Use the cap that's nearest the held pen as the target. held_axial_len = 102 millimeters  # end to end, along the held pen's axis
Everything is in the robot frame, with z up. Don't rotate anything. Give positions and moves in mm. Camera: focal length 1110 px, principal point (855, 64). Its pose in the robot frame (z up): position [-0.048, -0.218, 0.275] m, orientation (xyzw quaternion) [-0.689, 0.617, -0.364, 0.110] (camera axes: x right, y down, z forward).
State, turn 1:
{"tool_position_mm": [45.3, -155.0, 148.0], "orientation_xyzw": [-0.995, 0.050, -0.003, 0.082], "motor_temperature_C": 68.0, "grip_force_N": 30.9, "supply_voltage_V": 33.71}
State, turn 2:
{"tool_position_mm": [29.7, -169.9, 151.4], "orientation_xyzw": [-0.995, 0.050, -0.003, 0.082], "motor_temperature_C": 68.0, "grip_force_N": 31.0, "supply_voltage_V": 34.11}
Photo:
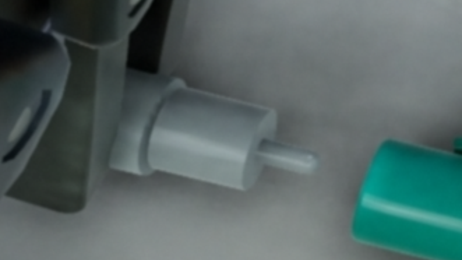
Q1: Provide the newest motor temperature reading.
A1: 68.0 C
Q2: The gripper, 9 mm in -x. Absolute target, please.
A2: [20.7, -169.9, 151.4]
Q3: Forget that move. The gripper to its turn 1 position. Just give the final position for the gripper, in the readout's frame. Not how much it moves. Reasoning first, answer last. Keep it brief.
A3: Now at [29.7, -169.9, 151.4]
Move by [15.6, 14.9, -3.4]
x: 29.7 + 15.6 = 45.3
y: -169.9 + 14.9 = -155.0
z: 151.4 - 3.4 = 148.0
Final answer: [45.3, -155.0, 148.0]
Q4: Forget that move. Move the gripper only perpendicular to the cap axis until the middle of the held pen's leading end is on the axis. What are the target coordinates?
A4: [29.4, -169.9, 149.6]
